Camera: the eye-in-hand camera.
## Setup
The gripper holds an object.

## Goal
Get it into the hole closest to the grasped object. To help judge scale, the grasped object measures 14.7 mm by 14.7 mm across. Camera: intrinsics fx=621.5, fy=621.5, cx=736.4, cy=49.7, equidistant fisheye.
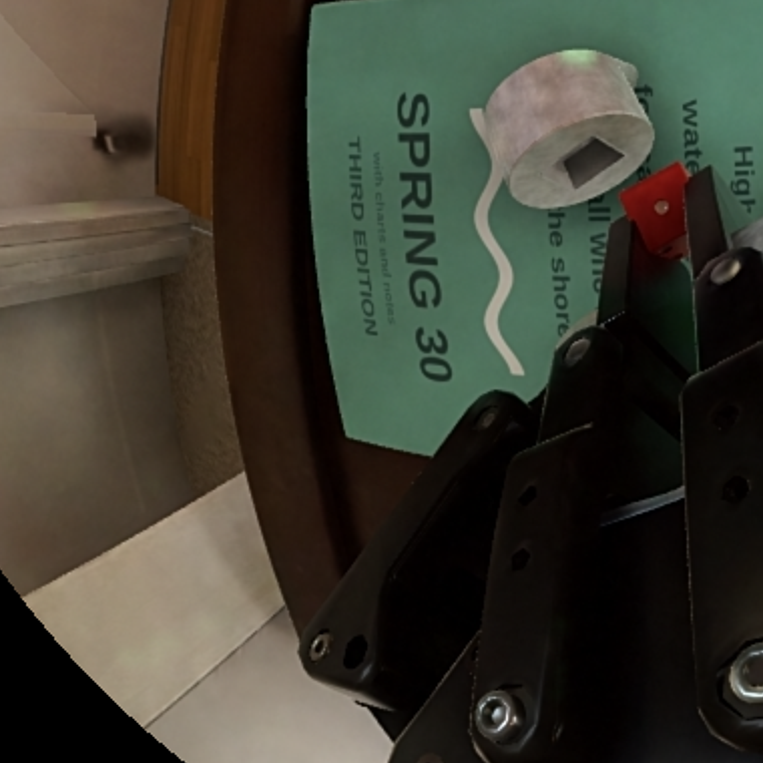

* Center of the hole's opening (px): (583, 164)
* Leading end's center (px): (658, 186)
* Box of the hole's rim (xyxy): [539, 135, 625, 190]
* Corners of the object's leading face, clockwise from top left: (616, 193), (678, 159), (697, 180), (641, 211)
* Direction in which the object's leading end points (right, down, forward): [-0.44, -0.73, 0.53]
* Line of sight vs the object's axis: 66°
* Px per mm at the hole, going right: 4.2
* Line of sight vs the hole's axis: 61°
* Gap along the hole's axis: 16 mm
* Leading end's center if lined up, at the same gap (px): (611, 222)
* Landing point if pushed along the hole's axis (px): (628, 129)
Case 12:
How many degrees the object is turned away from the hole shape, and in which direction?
6° clockwise
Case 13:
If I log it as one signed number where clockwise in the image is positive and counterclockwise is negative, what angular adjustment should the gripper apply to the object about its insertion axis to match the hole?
-6°
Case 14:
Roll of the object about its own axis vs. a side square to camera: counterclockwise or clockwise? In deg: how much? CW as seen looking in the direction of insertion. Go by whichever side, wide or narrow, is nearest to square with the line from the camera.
Counterclockwise, 10°
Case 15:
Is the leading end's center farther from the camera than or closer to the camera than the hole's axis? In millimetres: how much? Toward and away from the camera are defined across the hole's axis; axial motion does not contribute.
Closer, 6 mm
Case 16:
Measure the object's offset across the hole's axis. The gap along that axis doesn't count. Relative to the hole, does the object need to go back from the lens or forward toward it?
Back from the lens, 6 mm.
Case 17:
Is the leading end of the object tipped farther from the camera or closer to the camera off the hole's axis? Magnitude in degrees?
0°
